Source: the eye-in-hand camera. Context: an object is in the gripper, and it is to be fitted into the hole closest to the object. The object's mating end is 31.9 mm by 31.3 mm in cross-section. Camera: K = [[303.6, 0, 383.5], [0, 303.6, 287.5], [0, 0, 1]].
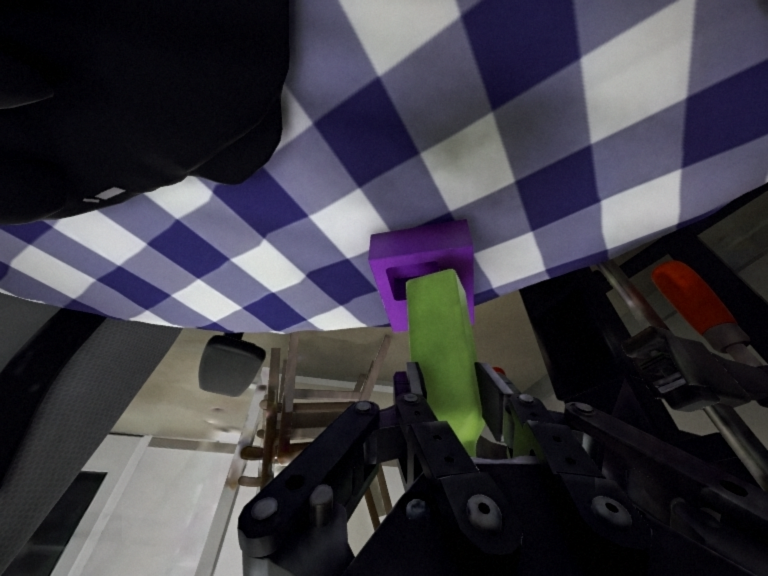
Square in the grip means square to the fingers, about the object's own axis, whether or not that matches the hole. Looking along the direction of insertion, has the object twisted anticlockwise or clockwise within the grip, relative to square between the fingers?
anticlockwise
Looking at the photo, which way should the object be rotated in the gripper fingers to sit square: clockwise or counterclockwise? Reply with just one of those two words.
clockwise
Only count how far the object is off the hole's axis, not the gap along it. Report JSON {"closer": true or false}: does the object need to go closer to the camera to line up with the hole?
{"closer": false}
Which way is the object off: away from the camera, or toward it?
toward
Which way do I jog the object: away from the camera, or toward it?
away
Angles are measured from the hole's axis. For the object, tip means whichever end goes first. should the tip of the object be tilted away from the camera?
yes
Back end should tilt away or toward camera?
toward
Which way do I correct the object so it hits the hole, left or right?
left
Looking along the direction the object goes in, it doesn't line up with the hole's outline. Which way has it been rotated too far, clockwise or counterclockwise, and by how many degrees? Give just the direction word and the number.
counterclockwise 13
